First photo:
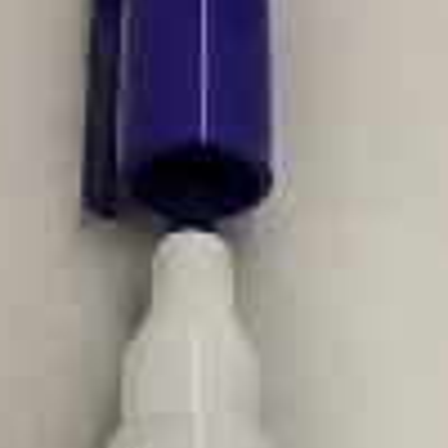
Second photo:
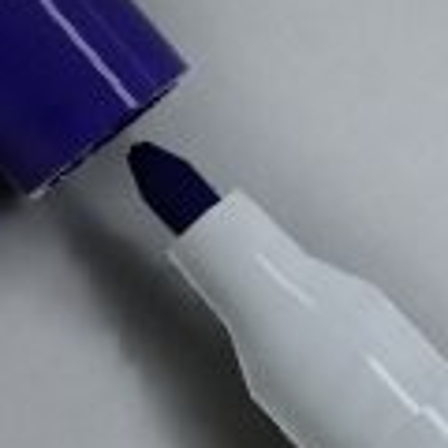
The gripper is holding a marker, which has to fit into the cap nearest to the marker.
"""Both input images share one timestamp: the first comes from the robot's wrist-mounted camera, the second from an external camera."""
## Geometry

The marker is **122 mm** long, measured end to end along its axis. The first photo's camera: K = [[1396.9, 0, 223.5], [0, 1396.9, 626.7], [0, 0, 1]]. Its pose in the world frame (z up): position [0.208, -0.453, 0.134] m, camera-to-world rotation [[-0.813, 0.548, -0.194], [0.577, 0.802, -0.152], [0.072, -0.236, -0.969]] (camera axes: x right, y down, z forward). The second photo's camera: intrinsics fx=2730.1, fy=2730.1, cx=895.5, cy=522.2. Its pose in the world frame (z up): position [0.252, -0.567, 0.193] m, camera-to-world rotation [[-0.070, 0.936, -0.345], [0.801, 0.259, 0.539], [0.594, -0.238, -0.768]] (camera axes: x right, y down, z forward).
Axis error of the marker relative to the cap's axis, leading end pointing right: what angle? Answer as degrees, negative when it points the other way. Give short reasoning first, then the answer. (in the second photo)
Leading end at [132, 144]
20 mm back along its center line: [318, 346]
If it were straight, that would be at [310, 352]
The difference has a component of 9.9 px right
At about 13.32 px/mm, that's 9.9 / 13.32 = 0.7 mm
Its back end leans asin(0.7 / 20) = 2° that way, so its leading end points left
Final answer: -2

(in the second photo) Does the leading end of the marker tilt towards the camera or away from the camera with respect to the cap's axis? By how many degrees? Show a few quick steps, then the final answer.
If it were straight, the marker would be seen about 88° from end-on
It's seen about 83° from end-on
Its back end leans 88 - 83 = 5° towards the camera, so its leading end points away from the camera
Final answer: away, 5°
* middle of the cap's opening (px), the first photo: [195, 184]
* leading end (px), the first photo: [193, 187]
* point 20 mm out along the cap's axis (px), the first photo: [193, 369]
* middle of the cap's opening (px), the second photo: [110, 135]
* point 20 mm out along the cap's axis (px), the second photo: [288, 342]
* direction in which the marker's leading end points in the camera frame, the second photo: [-0.66, -0.74, -0.17]
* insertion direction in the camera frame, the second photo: [-0.61, -0.76, -0.24]
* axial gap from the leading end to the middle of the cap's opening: 1.5 mm
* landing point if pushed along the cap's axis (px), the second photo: [118, 128]
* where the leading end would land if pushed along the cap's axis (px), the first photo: [193, 173]
